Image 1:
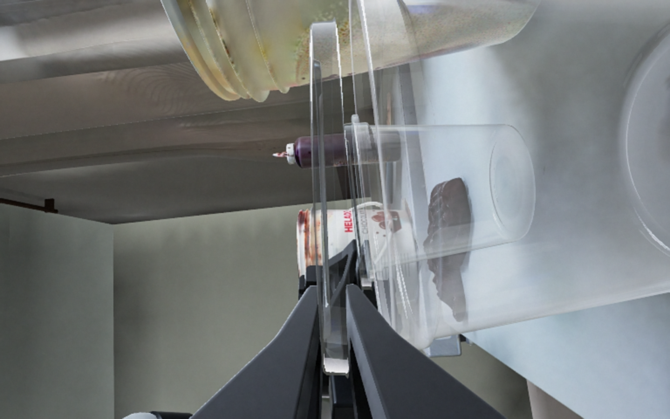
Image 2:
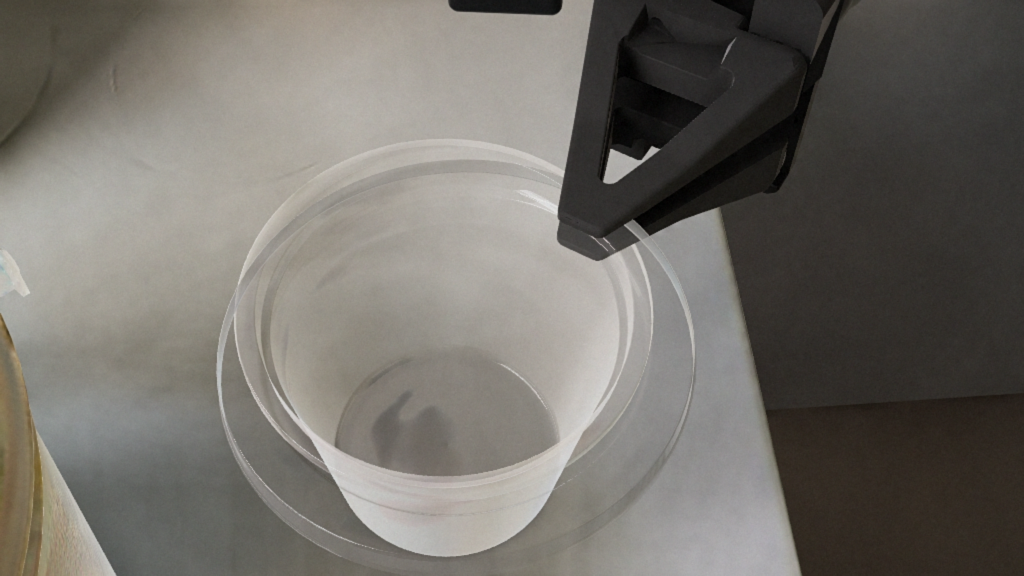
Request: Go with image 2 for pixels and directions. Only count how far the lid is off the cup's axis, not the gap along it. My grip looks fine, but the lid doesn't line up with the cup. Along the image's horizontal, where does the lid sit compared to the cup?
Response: To the right of it.

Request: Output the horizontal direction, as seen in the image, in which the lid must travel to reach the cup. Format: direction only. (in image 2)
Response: left

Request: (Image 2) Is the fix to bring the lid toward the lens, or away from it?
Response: Away from the lens, 22.4 mm.

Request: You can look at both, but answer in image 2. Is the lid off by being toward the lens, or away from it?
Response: Toward the lens, 22.4 mm.

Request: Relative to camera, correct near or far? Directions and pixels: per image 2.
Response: Far

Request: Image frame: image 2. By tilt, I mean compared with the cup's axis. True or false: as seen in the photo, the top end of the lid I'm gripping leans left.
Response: True

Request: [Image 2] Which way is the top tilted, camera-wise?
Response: Away from the camera.

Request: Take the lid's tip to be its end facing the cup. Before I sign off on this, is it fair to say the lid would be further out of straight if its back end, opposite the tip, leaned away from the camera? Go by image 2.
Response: Yes
